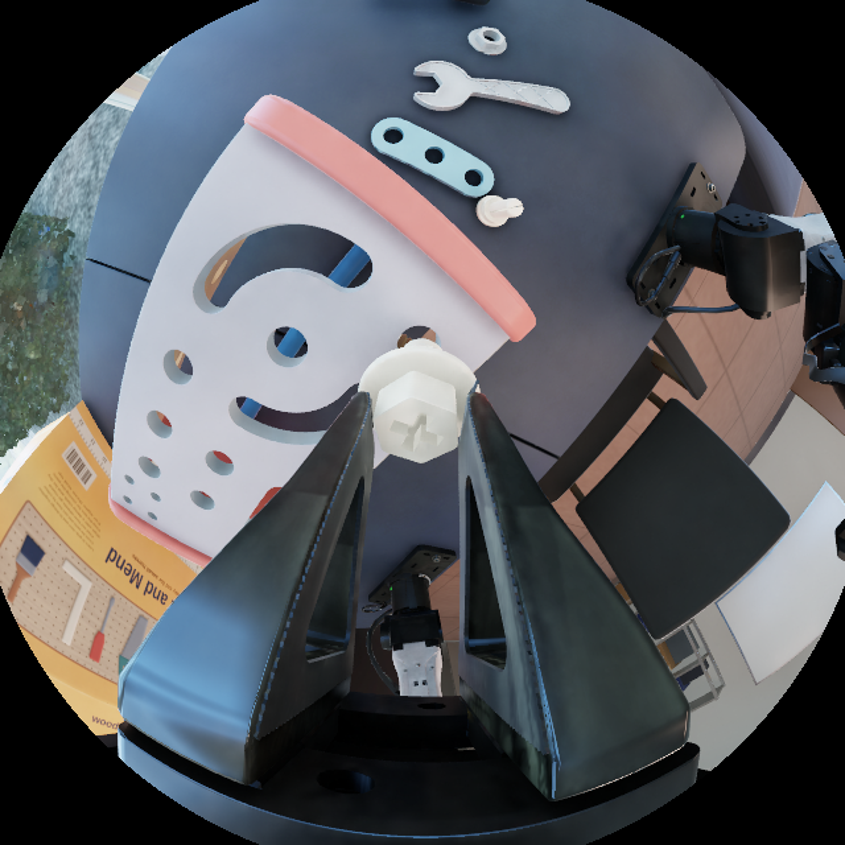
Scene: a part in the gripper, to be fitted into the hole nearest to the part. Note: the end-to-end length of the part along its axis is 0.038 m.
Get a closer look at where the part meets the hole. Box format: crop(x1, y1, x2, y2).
crop(360, 250, 540, 430)
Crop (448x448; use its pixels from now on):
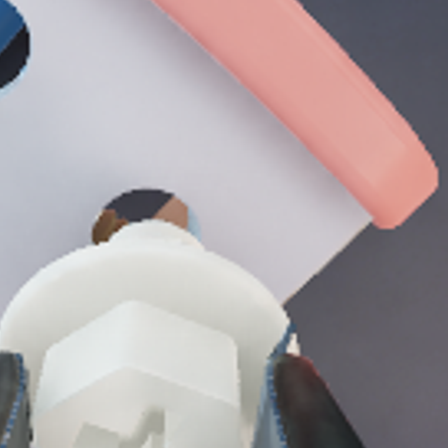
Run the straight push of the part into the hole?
Not yet. Swing the part's rear end 11° right and 6° towards the camera, pivoting on its leading end. Then guide it straight in.
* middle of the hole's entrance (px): (145, 240)
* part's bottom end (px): (151, 258)
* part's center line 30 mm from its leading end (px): (140, 402)
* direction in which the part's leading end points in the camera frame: [0.04, -0.67, 0.74]
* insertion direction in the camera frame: [-0.13, -0.55, 0.82]
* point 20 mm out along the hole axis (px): (164, 296)
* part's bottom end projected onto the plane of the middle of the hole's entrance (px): (146, 242)
